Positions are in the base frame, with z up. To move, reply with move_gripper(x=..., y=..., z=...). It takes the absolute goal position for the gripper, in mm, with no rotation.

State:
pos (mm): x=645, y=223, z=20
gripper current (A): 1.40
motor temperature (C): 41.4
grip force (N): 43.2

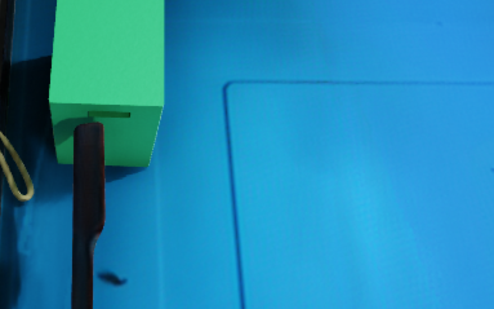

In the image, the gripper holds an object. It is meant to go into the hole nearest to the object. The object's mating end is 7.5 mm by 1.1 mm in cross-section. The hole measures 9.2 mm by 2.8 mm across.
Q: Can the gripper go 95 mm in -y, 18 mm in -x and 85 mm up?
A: move_gripper(x=627, y=128, z=105)
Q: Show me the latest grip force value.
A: 43.2 N
